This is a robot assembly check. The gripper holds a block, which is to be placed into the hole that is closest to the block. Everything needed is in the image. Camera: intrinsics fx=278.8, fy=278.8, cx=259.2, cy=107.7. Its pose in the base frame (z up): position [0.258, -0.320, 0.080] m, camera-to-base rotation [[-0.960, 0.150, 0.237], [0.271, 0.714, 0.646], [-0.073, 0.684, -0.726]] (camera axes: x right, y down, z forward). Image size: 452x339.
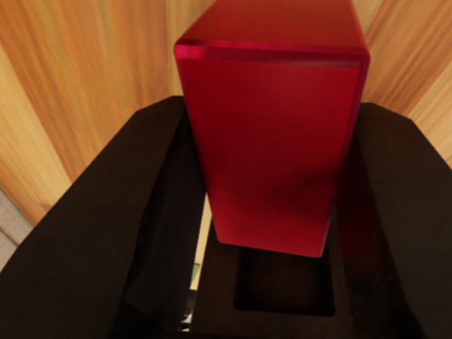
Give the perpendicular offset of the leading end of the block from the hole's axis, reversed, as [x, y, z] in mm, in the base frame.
[-3.3, 0.8, 9.3]

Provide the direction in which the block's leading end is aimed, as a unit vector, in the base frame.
[0.24, 0.97, 0.08]

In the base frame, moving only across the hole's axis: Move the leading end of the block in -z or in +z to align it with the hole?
+z

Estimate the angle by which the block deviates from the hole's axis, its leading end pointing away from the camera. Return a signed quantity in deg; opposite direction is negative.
-5

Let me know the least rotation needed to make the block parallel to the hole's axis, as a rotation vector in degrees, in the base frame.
[-5, 1, 0]

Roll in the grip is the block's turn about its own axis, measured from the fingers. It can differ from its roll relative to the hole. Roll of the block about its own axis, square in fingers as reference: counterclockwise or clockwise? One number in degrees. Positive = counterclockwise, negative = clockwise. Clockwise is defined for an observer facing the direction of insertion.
-6

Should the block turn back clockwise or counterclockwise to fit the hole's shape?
counterclockwise

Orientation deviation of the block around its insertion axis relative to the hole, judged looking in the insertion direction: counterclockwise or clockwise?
clockwise

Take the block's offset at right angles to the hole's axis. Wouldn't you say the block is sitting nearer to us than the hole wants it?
No

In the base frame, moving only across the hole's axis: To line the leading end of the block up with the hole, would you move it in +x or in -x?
-x
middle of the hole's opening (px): x=283, y=253
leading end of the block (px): x=274, y=202
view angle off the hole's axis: 19°
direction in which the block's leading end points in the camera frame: [0.02, 0.78, 0.62]
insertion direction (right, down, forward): [0.03, 0.73, 0.68]
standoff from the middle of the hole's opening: 16.1 mm
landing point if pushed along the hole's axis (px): x=274, y=225
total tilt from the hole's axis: 5°
